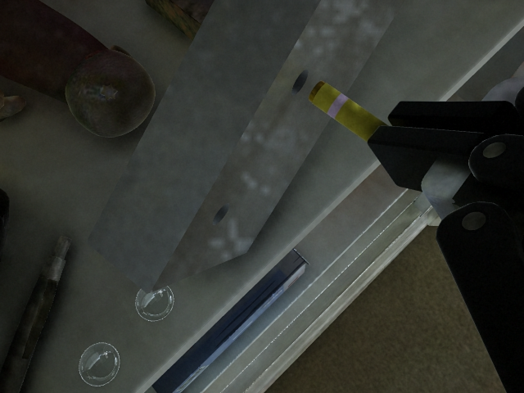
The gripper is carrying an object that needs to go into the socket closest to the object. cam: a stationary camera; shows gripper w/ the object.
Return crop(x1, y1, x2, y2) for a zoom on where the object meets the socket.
crop(250, 10, 380, 140)
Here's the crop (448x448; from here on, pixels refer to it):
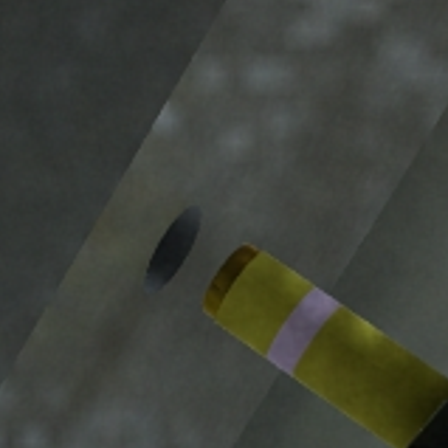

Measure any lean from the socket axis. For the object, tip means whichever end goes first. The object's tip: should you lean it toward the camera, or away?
away

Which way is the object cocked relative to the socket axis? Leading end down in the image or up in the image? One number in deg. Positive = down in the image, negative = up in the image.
-4

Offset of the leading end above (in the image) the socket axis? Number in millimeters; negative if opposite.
0

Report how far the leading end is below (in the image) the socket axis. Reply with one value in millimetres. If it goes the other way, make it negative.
0

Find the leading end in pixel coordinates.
(223, 275)

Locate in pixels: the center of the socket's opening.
(173, 250)

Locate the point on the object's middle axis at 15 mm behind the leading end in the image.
(350, 364)

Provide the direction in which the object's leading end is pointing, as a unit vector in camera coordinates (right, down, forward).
[-0.78, -0.60, 0.17]

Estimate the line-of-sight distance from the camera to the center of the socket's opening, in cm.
15.3 cm

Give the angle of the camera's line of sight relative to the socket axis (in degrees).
71 degrees

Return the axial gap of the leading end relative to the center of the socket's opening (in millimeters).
6 mm

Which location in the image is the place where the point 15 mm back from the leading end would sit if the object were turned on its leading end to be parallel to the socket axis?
(354, 354)

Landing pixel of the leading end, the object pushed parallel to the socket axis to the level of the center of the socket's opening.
(175, 246)
